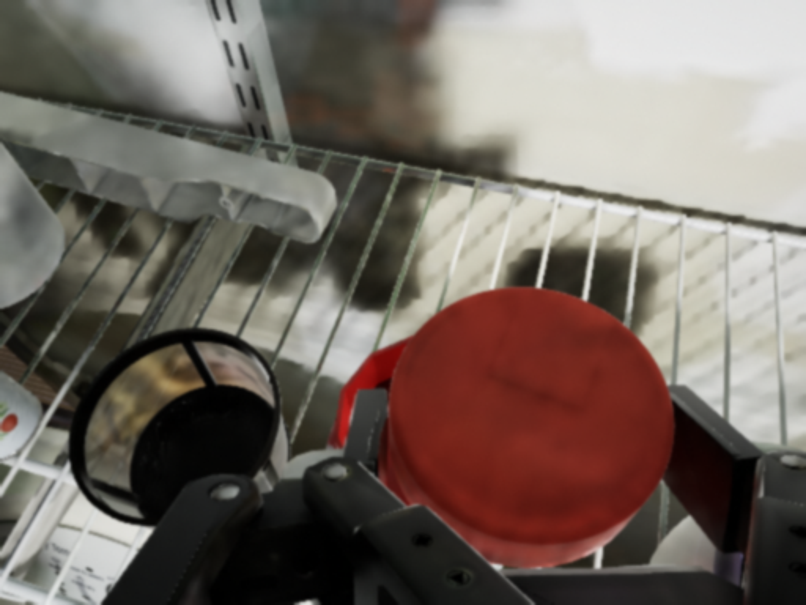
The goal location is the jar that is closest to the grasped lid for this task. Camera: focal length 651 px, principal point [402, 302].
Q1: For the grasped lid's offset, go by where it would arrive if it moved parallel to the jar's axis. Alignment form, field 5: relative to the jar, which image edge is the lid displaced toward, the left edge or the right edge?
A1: Right edge
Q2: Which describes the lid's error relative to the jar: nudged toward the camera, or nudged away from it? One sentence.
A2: It's nudged toward the camera.
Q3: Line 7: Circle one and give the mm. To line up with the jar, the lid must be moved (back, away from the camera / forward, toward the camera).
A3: Back, away from the camera, 9.9 mm
